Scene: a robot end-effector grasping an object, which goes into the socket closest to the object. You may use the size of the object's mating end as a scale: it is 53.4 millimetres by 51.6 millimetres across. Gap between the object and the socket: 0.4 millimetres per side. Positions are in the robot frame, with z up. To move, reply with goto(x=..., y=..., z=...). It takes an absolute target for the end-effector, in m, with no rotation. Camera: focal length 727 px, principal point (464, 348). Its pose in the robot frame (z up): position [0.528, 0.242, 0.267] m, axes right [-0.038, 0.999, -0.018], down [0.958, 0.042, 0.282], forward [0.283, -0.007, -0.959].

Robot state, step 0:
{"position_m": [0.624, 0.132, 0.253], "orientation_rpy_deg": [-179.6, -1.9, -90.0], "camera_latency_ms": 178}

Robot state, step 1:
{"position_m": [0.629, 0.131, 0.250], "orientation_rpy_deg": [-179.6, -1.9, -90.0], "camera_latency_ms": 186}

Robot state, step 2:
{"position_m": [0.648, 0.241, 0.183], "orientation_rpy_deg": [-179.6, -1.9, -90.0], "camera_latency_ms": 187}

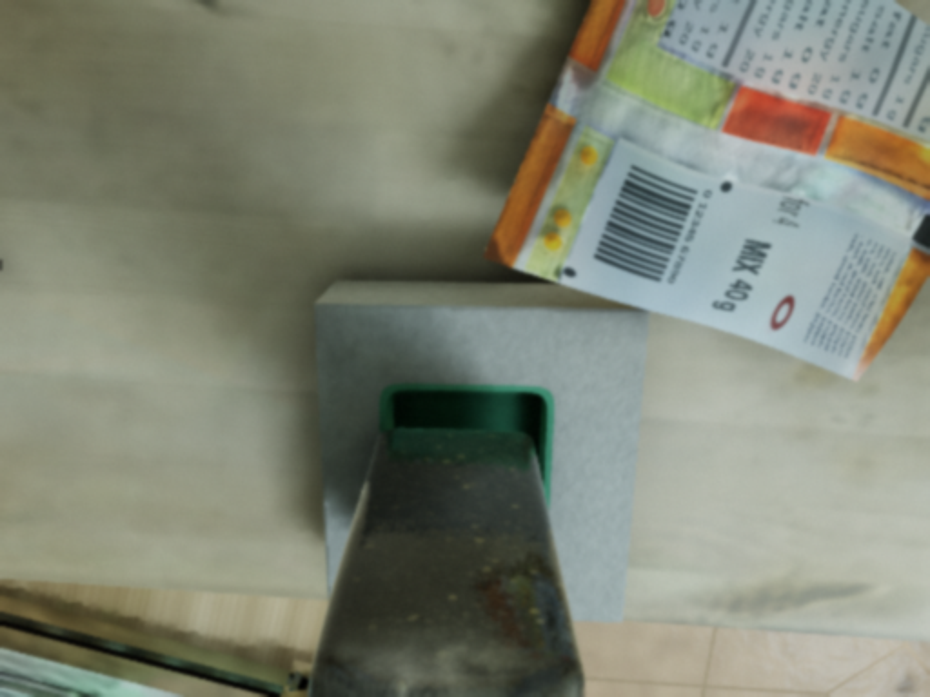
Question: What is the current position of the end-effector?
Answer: [0.648, 0.241, 0.183]
